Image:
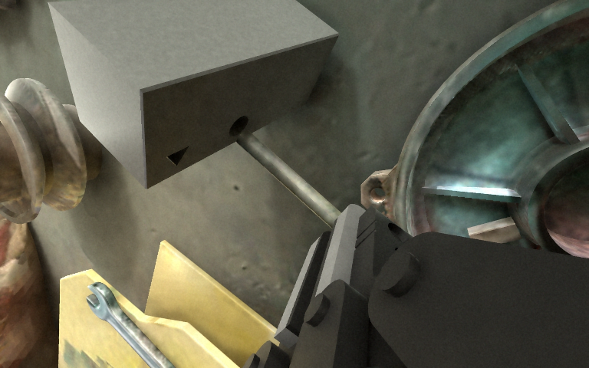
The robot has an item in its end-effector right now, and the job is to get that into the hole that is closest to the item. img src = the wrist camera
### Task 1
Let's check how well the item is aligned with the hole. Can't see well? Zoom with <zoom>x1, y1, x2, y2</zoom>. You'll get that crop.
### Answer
<zoom>190, 90, 310, 210</zoom>
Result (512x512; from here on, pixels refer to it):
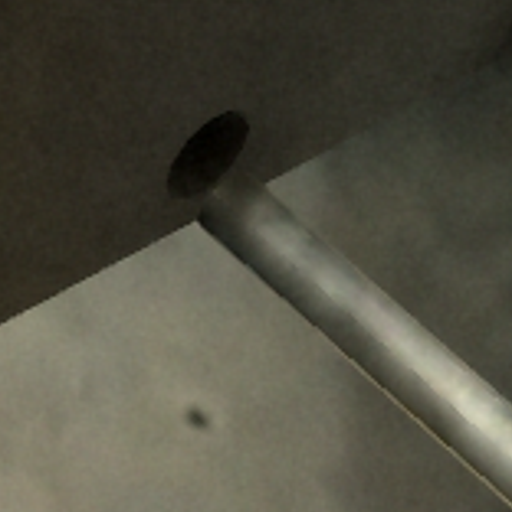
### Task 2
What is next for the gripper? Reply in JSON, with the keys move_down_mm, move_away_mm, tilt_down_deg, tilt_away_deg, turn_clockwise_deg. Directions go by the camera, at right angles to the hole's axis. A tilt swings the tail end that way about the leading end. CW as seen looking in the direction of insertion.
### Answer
{"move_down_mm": -1.7, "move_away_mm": -4.6, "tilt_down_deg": 0, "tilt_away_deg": -1, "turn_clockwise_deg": 0}
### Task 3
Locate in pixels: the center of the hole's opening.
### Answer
[208, 155]
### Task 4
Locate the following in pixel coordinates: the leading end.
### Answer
[224, 199]
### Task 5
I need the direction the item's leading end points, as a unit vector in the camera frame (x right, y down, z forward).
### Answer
[-0.74, -0.66, 0.14]
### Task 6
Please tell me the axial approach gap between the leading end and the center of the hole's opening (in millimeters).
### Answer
1.3 mm
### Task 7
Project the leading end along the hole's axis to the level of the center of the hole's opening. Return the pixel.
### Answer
[212, 189]
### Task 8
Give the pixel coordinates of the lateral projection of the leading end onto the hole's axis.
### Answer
[220, 166]
